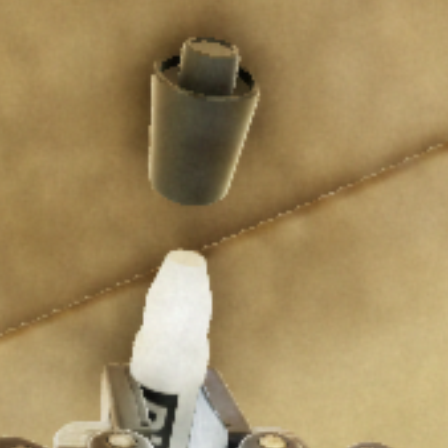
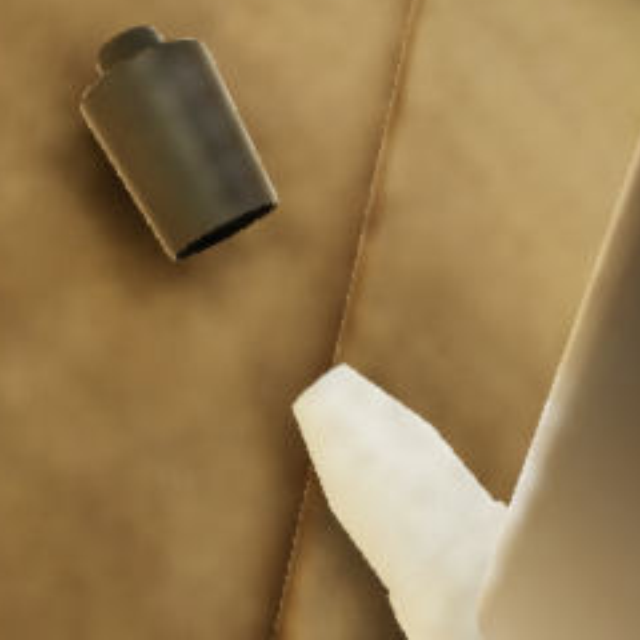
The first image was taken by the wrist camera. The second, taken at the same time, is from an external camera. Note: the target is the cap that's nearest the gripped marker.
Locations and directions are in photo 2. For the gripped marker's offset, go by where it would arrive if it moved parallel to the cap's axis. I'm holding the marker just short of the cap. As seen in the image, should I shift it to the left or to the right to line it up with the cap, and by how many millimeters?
To the left, 1.0 mm
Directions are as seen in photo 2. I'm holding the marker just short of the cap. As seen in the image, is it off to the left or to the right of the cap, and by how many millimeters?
To the right, 1.0 mm
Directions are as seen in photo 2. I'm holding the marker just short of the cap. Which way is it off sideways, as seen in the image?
Right.
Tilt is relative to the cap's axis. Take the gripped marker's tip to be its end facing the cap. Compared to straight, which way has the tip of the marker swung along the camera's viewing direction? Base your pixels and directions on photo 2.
Away from the camera
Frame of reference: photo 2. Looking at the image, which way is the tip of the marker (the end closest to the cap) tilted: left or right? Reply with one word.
left
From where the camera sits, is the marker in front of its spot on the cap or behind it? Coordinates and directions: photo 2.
behind
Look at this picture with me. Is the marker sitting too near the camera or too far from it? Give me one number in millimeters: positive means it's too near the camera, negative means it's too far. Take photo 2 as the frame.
-3.3 mm
